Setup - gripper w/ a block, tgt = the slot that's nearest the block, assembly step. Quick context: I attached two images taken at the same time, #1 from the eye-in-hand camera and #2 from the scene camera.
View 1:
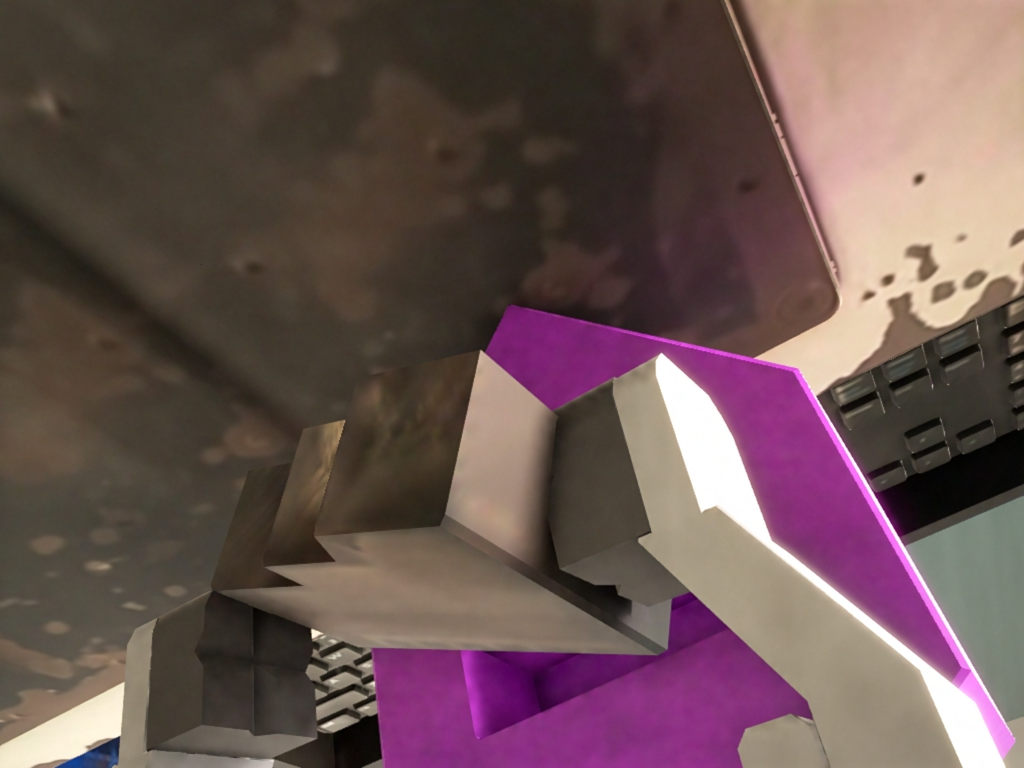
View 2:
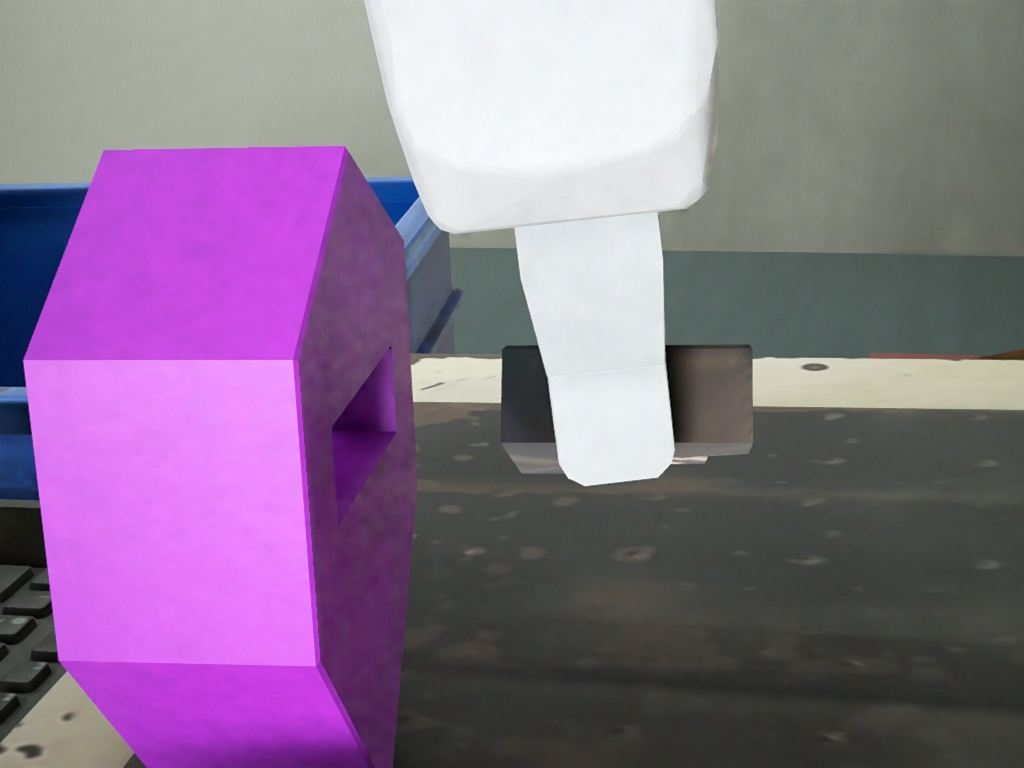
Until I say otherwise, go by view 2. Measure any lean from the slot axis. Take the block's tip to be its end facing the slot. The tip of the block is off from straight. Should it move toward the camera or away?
away

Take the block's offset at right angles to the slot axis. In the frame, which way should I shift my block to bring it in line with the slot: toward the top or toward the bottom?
bottom

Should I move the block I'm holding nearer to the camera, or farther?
I should move it nearer.
